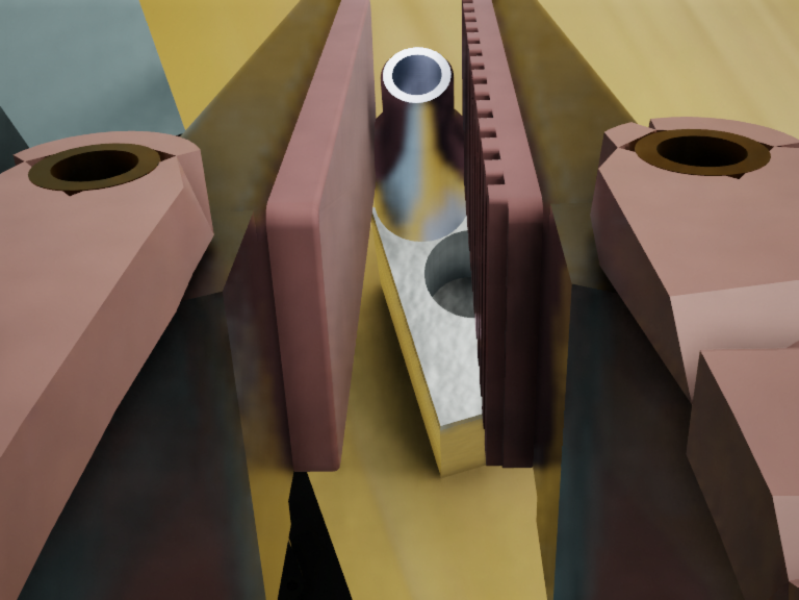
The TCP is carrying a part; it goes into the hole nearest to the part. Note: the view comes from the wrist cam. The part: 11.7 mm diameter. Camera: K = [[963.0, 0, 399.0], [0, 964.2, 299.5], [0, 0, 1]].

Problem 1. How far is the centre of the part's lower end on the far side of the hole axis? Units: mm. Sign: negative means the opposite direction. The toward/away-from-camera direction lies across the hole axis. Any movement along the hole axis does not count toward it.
1.2
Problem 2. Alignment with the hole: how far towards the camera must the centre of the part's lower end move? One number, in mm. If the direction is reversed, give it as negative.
1.2
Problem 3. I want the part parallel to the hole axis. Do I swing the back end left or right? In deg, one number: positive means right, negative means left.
0
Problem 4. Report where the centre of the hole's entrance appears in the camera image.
[473, 273]
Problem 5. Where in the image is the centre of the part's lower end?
[422, 201]
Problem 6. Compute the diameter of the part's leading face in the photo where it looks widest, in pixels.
95 px
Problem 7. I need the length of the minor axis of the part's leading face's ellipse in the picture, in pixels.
82 px
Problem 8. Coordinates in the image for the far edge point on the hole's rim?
[472, 229]
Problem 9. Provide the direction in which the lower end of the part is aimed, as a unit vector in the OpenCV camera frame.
[0.04, 0.41, 0.91]
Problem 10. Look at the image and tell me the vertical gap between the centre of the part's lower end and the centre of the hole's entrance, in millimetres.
17.4 mm
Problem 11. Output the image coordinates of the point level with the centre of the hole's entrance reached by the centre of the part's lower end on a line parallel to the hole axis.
[425, 265]
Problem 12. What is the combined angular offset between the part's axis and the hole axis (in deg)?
1 degree
